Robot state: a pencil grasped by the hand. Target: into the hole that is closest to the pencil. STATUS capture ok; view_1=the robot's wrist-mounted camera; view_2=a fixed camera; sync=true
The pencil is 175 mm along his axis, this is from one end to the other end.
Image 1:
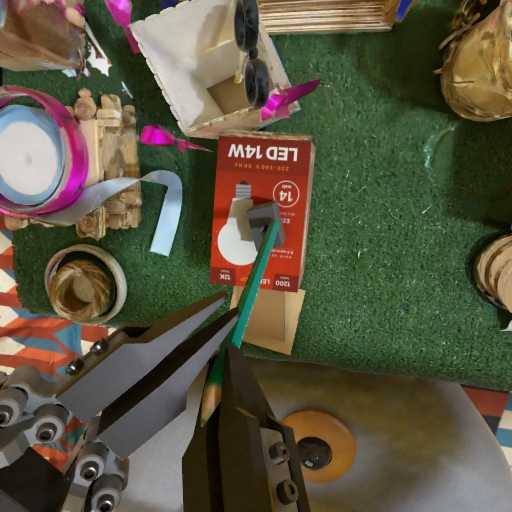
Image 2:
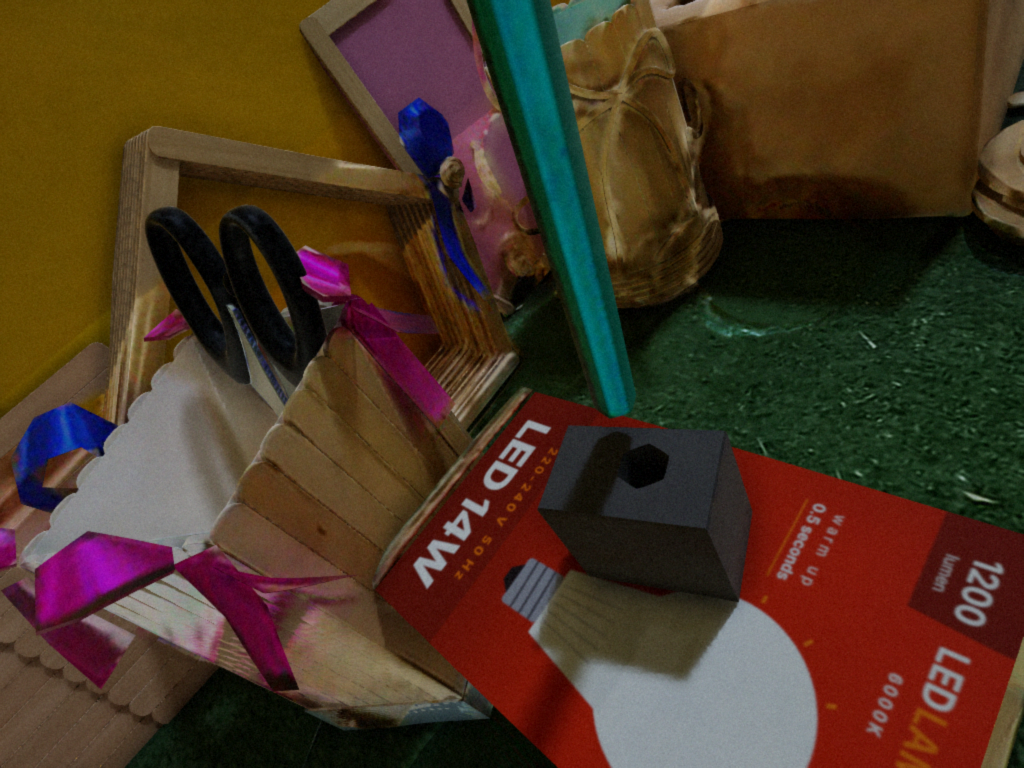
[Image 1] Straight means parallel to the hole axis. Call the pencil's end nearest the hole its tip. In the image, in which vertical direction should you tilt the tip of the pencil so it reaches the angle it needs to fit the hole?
Down
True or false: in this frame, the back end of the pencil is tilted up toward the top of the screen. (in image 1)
False
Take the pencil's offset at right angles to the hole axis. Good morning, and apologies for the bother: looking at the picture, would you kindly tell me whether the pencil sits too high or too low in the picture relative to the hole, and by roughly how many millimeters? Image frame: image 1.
Too high, by 6.8 mm
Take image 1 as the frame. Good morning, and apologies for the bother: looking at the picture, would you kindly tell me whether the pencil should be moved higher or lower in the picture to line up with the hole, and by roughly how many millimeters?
Lower, by 6.8 mm
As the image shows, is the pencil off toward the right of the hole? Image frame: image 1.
Yes
